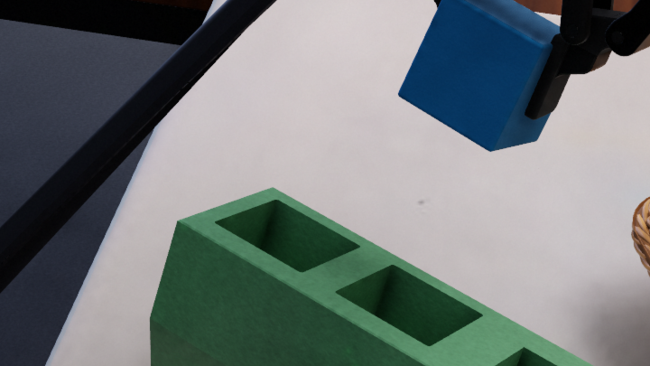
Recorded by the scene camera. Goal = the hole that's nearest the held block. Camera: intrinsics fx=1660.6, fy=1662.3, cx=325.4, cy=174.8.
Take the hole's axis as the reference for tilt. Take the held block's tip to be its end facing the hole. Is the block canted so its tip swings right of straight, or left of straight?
Left
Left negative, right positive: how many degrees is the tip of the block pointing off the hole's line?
-6.3°
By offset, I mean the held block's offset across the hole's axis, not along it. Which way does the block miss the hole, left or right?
left
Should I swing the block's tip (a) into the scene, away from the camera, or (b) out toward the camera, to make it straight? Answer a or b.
a
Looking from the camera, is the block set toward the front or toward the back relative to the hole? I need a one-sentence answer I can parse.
It is set toward the back.
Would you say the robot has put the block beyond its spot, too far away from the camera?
Yes
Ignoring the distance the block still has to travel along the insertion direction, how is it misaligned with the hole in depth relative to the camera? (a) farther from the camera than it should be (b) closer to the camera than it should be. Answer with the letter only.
a
